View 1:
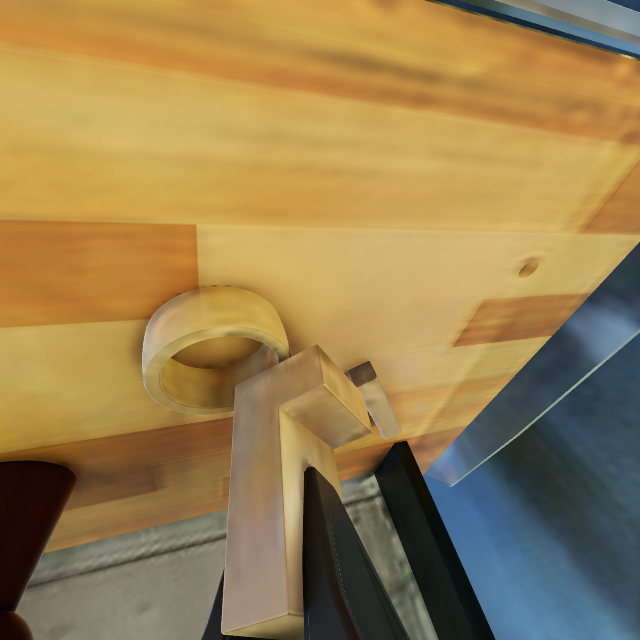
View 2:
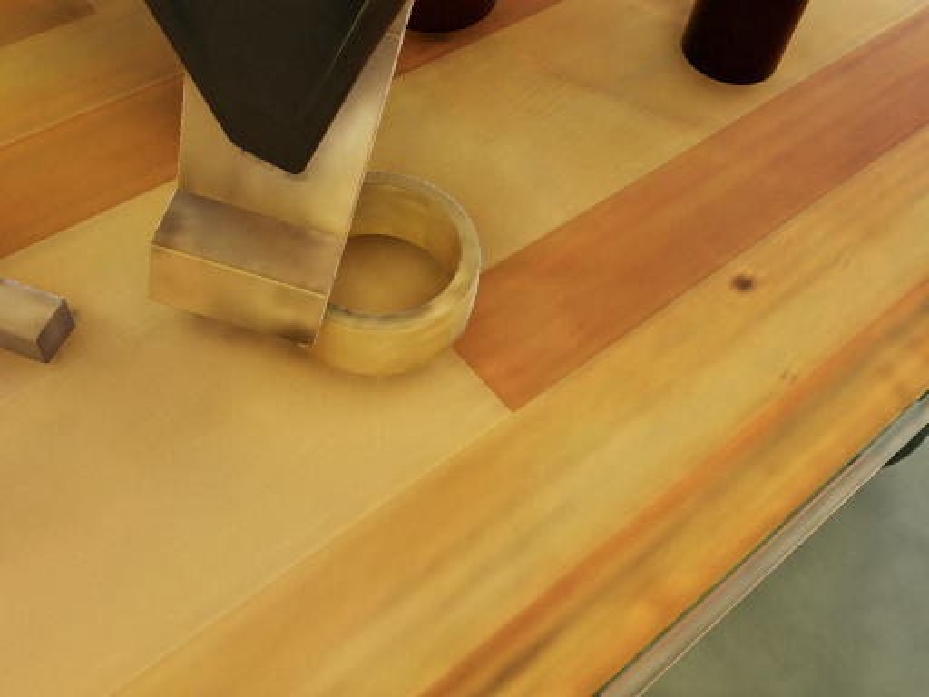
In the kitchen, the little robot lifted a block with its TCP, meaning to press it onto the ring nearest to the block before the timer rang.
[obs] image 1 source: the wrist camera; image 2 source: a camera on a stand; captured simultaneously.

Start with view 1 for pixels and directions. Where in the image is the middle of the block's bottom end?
(301, 389)
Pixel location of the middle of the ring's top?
(222, 376)
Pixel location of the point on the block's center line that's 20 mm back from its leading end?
(308, 448)
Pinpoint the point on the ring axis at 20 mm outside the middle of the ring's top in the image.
(231, 440)
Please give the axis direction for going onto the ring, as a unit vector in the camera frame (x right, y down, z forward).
[-0.29, -0.70, 0.65]
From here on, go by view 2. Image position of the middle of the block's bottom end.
(253, 266)
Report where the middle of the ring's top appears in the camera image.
(378, 245)
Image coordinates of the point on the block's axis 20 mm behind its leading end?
(266, 189)
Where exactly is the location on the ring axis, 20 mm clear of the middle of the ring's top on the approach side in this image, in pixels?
(381, 173)
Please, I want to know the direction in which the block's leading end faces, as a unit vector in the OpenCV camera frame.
[-0.29, 0.58, 0.76]
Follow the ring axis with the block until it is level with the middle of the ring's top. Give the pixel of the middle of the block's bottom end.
(254, 279)
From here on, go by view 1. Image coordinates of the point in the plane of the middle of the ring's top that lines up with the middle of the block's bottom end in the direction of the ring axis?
(298, 379)
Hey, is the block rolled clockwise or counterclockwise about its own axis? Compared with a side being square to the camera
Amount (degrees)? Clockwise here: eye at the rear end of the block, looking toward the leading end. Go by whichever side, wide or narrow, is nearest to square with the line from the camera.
Counterclockwise, 28 degrees
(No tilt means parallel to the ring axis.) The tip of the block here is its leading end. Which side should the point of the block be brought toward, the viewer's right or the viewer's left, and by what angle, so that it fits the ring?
The viewer's left, 9°
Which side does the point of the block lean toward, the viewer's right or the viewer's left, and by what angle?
The viewer's right, 9°
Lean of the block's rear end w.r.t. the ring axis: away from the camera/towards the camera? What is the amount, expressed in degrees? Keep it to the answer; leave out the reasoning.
Towards, 6 degrees
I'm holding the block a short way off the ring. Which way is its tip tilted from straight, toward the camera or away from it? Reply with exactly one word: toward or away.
away
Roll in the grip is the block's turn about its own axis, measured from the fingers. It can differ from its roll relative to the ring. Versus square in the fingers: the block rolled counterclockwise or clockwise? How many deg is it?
0 degrees
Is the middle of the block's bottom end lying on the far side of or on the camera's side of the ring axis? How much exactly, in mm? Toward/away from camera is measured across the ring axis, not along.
Far side, 11.7 mm
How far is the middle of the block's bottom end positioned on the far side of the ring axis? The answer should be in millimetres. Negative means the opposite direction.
11.7
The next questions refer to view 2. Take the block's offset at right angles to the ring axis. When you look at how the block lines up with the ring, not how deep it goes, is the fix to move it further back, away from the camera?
Yes
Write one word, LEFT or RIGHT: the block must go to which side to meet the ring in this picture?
RIGHT
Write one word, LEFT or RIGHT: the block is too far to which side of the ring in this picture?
LEFT
